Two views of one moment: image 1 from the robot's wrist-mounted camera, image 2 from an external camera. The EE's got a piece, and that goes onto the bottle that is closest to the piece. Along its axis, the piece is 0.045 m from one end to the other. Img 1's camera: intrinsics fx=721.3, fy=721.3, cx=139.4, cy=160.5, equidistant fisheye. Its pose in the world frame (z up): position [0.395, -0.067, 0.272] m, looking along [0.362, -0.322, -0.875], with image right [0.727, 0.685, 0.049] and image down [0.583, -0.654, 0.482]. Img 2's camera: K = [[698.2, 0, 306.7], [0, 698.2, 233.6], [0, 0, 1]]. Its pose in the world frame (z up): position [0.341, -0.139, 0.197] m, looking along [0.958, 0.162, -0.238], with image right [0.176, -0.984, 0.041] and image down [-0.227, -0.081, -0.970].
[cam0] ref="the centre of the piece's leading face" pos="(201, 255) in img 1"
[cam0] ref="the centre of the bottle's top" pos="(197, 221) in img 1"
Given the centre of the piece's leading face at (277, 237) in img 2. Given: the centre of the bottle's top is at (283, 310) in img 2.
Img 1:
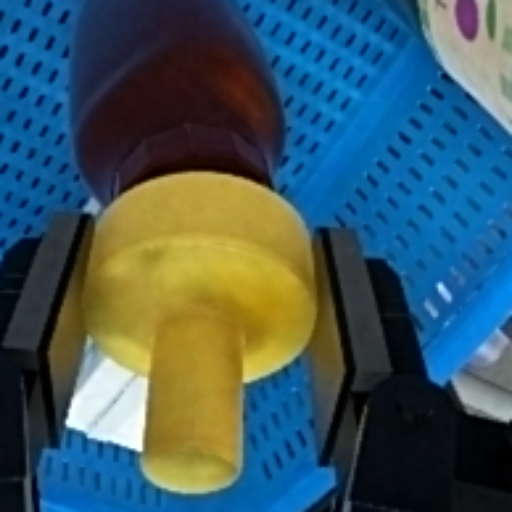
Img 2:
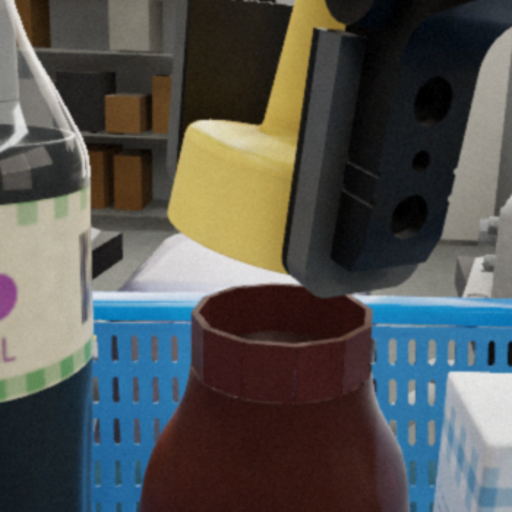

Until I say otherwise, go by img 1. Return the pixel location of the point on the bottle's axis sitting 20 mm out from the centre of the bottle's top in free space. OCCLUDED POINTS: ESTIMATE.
(210, 283)
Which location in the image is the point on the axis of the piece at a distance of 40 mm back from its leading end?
(192, 447)
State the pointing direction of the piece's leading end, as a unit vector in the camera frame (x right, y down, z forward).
[0.09, -0.62, 0.78]
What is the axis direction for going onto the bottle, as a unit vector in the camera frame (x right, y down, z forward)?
[-0.05, -0.48, 0.87]
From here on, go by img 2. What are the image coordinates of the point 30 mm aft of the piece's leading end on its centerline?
(321, 74)
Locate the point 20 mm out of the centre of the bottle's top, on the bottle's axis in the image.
(287, 207)
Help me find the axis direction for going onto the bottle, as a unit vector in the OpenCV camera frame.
[-0.04, 0.97, 0.24]
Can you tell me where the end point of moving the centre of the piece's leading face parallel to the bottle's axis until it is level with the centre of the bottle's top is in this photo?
(275, 314)
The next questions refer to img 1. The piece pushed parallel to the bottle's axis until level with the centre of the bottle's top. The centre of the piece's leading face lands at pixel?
(192, 211)
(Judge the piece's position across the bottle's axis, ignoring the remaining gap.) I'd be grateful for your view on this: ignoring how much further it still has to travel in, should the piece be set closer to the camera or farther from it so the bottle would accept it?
farther
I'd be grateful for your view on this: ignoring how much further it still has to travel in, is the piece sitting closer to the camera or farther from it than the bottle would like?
closer
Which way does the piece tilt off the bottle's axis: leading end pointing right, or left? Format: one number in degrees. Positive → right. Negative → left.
10
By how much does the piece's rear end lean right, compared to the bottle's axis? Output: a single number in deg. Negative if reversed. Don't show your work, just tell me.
-10
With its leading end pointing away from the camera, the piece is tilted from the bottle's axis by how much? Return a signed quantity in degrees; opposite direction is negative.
-8
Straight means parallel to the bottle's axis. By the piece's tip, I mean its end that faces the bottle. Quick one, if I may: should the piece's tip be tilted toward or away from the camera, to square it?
Away
